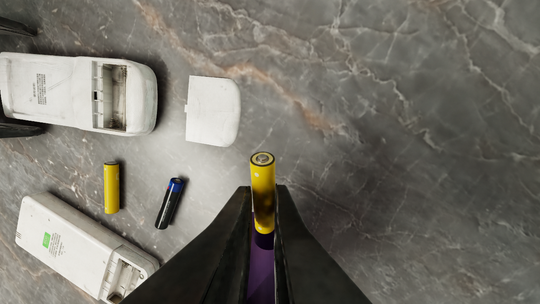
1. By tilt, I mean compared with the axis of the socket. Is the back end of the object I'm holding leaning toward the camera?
No.
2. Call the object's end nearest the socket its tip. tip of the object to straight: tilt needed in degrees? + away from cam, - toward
+1.5°
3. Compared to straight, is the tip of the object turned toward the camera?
Yes
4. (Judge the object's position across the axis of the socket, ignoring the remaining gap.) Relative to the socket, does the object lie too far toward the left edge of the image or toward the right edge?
It lies too far toward the left edge.
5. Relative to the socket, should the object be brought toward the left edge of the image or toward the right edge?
It should be brought toward the right edge.
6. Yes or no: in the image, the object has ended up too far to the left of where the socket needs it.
Yes
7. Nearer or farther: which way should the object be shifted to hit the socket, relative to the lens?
Nearer
